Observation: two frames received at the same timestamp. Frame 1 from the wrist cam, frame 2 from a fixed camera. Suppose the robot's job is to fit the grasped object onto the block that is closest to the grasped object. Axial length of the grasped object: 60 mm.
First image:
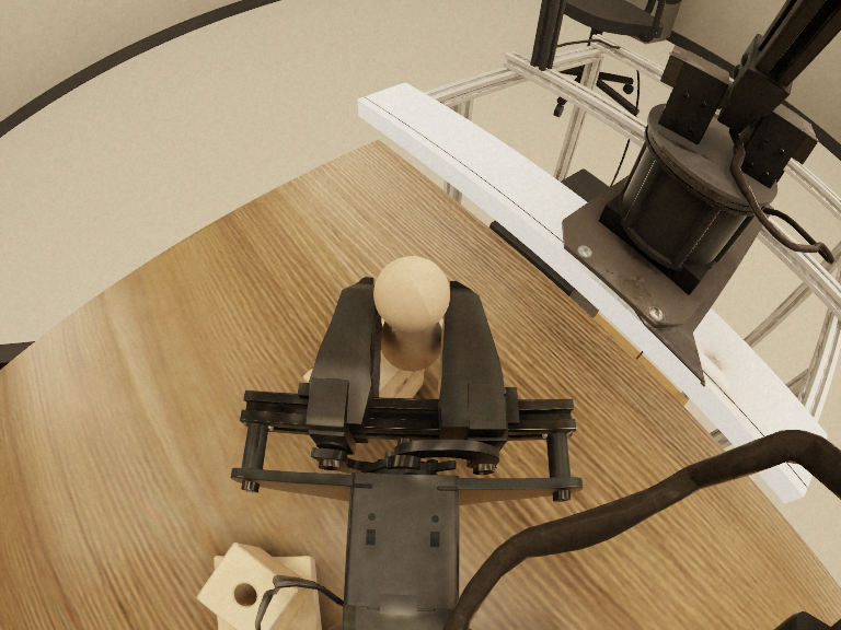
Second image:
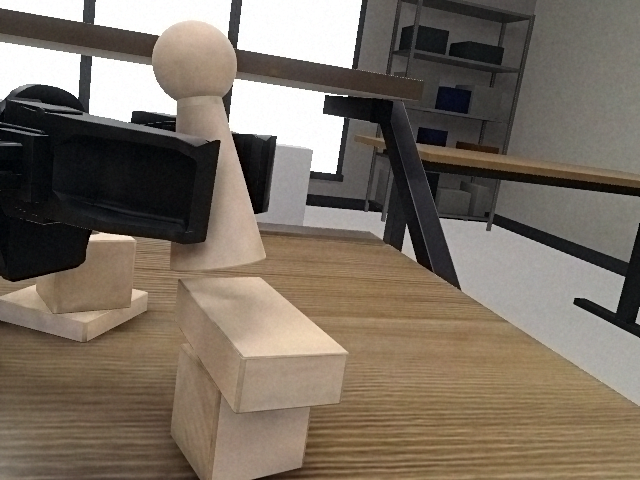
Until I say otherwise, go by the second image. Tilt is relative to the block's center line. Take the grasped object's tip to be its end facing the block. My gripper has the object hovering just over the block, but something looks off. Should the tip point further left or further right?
Further left.

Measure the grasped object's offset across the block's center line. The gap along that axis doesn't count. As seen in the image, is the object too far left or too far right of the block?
Too far left

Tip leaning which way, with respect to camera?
Toward the camera.

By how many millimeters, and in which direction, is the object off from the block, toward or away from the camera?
10.5 mm toward the camera

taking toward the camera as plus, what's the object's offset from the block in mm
+10.5 mm
